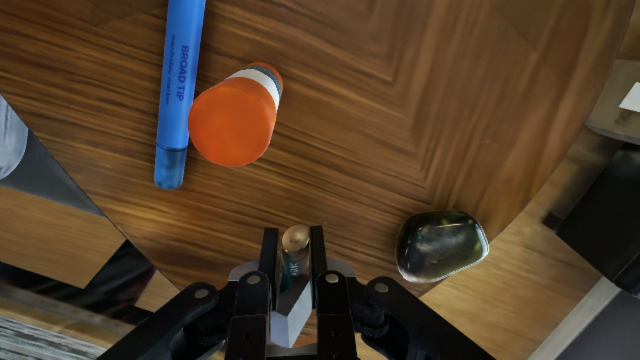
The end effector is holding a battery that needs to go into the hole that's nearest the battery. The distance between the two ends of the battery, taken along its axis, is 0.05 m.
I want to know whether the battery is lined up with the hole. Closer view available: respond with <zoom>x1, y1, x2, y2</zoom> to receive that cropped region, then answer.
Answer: <zoom>220, 160, 360, 300</zoom>
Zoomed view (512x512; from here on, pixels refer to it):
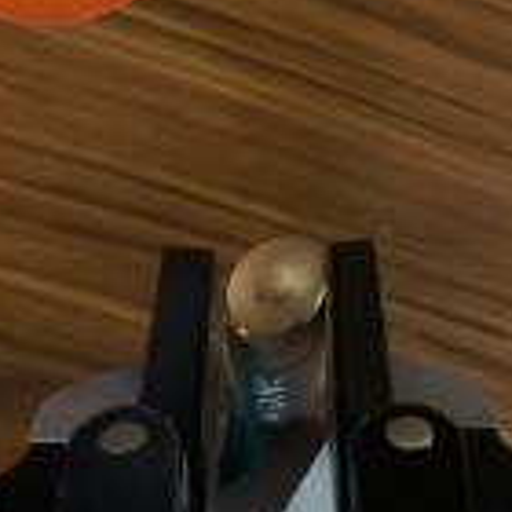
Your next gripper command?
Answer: Swing the battery's back end 23 degrees away from the camera, pivoting on its leading end. Move the battery 11.3 mm left and 8.2 mm towards the camera. Then guide it straight in.
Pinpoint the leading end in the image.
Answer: [278, 385]
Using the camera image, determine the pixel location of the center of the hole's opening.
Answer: [212, 452]
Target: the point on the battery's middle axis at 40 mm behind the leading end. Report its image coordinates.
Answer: [275, 307]
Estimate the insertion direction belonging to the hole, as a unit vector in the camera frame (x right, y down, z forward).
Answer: [-0.02, 0.79, 0.62]
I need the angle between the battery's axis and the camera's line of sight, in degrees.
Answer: 15 degrees
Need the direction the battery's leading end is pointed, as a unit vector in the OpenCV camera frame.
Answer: [-0.05, 0.48, 0.87]
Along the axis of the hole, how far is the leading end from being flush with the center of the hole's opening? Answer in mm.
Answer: 5.2 mm
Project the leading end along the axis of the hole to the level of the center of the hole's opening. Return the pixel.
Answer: [278, 404]
